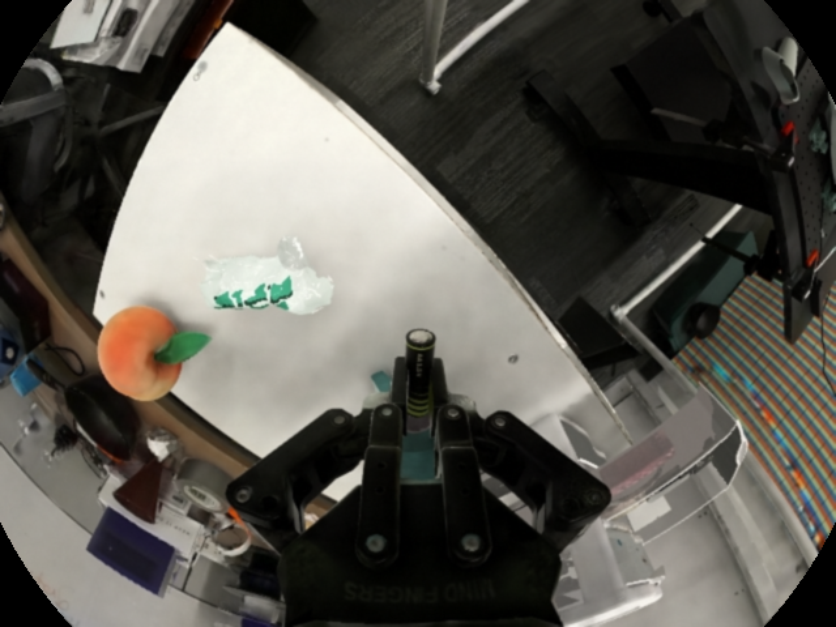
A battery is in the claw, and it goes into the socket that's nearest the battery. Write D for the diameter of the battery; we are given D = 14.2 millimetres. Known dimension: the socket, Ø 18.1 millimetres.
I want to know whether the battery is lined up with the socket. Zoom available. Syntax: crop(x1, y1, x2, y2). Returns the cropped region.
crop(370, 330, 530, 490)
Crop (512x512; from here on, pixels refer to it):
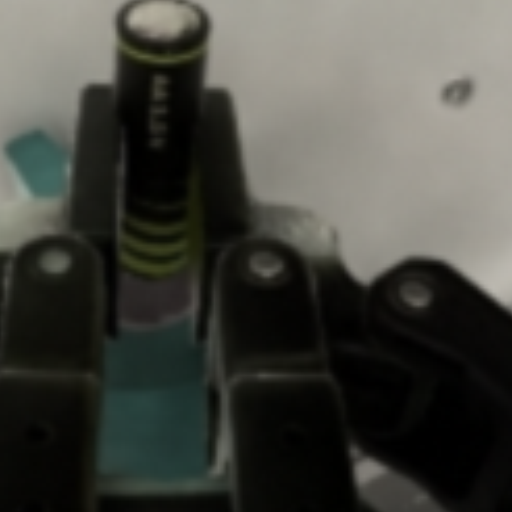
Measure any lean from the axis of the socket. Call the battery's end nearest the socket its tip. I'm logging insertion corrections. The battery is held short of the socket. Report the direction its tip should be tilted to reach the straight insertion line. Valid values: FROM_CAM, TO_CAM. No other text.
TO_CAM
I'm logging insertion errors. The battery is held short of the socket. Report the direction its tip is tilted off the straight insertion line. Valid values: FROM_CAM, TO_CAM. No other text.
FROM_CAM
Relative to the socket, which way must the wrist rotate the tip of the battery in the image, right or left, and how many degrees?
Right, 12 degrees
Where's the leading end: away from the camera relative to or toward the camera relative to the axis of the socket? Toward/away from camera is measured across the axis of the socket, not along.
toward
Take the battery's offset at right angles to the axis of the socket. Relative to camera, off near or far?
Near
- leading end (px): (148, 257)
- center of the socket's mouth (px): (152, 287)
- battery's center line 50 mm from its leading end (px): (162, 21)
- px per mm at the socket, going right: 5.4
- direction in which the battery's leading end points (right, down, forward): [-0.04, 0.86, 0.50]
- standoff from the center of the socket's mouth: 10.7 mm
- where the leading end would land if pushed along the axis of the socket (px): (159, 297)
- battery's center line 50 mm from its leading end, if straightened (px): (88, 16)
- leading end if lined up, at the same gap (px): (141, 246)
